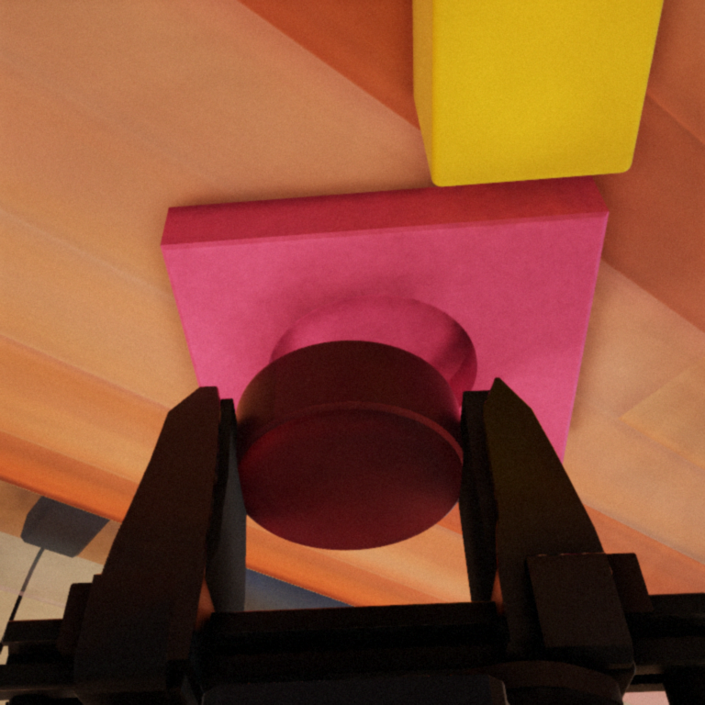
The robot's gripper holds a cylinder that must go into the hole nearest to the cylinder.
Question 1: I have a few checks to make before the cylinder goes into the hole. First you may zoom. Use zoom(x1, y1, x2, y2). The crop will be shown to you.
zoom(170, 160, 600, 590)
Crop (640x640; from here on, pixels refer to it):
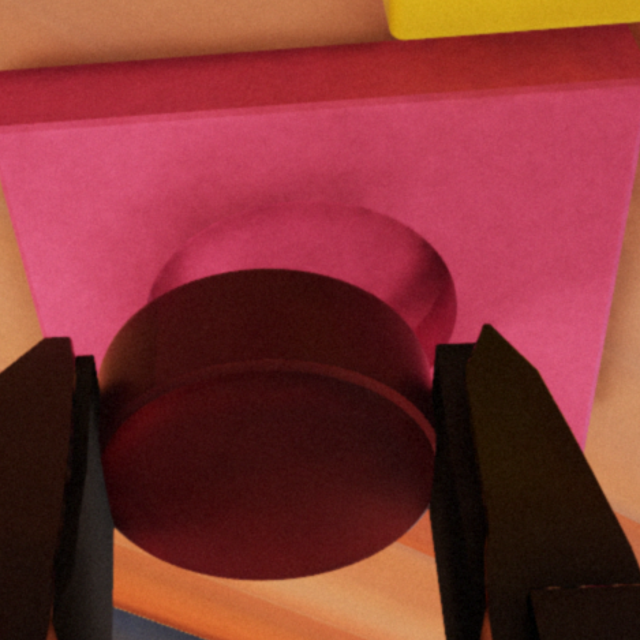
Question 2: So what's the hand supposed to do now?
Shift the cylinder 6 mm right and 6 mm farther from the camera. Then guide it straight in.
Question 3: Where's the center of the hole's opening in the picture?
(301, 322)
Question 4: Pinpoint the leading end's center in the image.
(264, 382)
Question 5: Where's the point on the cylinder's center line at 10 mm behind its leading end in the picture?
(266, 443)
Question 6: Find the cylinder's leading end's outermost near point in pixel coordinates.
(253, 261)
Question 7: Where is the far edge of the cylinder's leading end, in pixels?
(273, 483)
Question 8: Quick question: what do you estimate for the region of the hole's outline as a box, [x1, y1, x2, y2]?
[145, 201, 457, 423]
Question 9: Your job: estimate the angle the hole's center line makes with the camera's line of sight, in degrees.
45
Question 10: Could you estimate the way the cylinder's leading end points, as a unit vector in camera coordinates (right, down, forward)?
[-0.03, -0.68, 0.73]
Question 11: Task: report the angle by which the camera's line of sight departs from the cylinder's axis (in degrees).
48
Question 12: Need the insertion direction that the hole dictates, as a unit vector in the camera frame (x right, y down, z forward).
[-0.04, -0.68, 0.73]
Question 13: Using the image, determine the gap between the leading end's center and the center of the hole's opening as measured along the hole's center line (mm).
16
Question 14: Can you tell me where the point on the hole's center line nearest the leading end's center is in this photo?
(309, 409)
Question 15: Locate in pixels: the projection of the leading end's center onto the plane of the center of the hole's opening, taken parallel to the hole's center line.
(259, 295)
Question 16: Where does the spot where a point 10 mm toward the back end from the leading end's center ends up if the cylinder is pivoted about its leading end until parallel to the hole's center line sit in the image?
(267, 443)
